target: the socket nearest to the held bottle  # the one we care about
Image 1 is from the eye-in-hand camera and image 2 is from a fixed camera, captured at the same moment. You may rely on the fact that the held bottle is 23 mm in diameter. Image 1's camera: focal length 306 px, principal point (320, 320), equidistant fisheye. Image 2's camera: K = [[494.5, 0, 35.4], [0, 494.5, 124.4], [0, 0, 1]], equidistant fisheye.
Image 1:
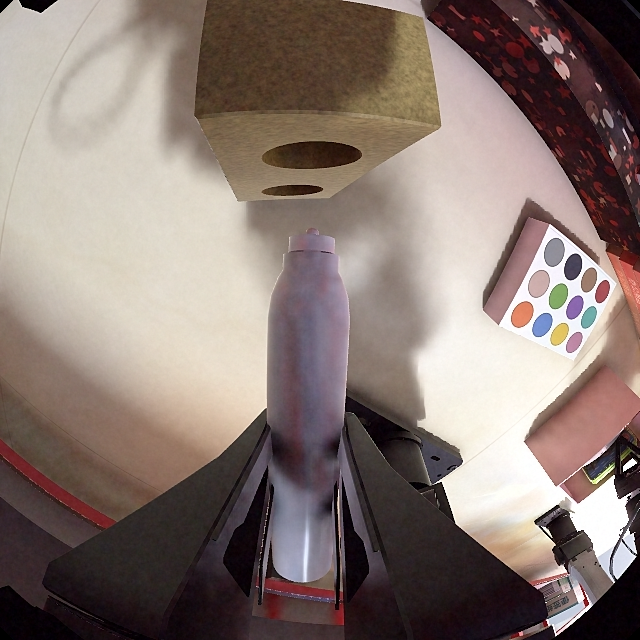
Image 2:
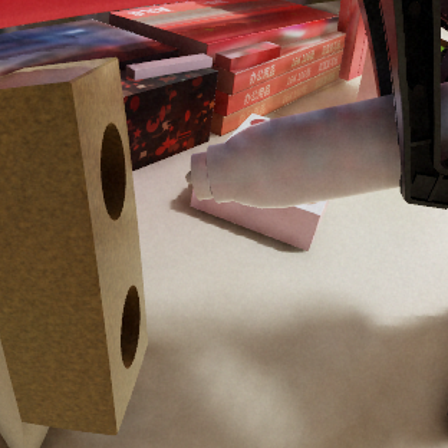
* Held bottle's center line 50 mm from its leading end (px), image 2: (368, 146)
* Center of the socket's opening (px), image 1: (311, 157)
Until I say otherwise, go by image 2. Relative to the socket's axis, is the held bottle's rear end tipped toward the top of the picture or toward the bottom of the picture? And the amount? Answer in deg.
Up, 6 degrees
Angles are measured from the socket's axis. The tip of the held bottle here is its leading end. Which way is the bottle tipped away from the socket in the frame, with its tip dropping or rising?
dropping
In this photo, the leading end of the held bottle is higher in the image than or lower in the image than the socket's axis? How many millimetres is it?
Lower, 3 mm
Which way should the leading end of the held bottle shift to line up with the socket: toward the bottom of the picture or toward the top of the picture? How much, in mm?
Up, 3 mm
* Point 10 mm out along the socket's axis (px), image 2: (149, 169)
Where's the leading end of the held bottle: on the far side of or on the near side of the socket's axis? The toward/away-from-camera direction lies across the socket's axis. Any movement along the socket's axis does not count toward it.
Far side
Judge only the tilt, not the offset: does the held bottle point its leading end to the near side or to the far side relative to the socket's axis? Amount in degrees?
Far side, 8 degrees
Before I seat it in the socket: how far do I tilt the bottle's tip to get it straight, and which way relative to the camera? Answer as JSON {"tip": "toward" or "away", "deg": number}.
{"tip": "toward", "deg": 8}
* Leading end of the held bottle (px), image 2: (185, 178)
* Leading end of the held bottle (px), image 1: (312, 227)
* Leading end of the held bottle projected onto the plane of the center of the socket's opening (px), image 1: (310, 160)
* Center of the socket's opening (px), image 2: (114, 171)
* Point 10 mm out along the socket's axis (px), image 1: (313, 191)
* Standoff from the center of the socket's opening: 20 mm
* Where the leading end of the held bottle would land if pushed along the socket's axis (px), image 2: (115, 181)
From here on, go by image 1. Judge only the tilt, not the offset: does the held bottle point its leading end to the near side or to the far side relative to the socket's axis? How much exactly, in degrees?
Far side, 9 degrees
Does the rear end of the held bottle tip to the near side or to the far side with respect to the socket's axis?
Near side
